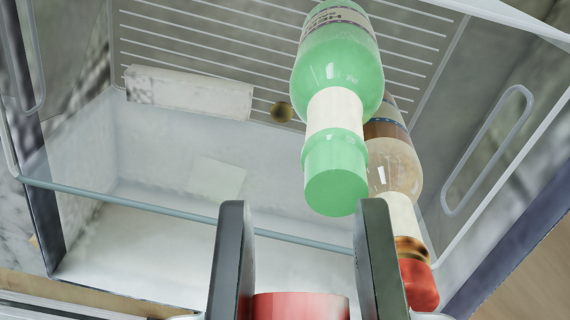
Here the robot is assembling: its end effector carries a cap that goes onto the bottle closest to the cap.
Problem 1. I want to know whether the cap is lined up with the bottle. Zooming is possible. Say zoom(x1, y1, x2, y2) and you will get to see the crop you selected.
zoom(210, 100, 430, 320)
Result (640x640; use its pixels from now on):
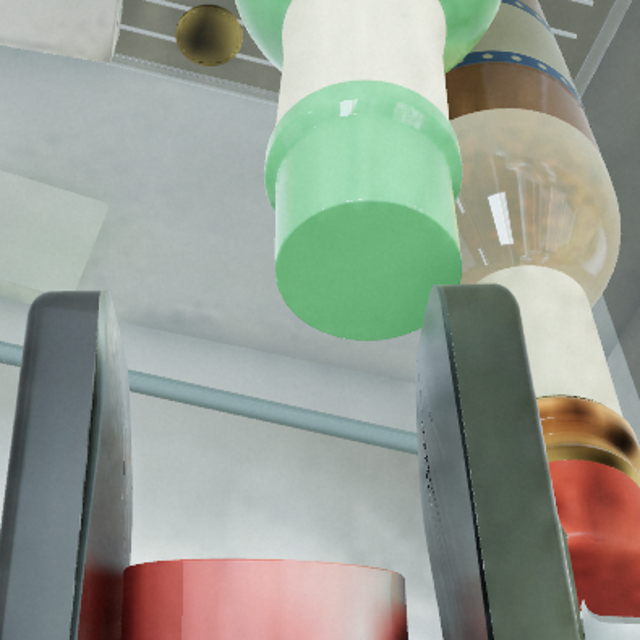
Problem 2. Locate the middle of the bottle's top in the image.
(367, 274)
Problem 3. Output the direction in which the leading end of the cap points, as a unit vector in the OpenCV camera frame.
[0.03, -0.90, 0.43]
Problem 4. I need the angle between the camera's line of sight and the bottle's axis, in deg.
41 deg
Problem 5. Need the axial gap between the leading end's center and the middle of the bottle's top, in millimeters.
37.7 mm
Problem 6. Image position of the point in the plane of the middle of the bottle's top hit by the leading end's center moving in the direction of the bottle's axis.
(274, 288)
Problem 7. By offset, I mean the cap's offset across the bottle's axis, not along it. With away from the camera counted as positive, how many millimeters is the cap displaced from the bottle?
2.0 mm
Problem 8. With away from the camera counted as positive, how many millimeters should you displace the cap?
-2.0 mm
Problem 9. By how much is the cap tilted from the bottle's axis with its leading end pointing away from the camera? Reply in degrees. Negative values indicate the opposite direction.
-29
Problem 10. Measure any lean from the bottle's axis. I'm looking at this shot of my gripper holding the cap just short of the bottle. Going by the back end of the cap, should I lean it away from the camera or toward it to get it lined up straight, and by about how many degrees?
Toward the camera, 29°
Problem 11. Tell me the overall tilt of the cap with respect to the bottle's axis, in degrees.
29 deg
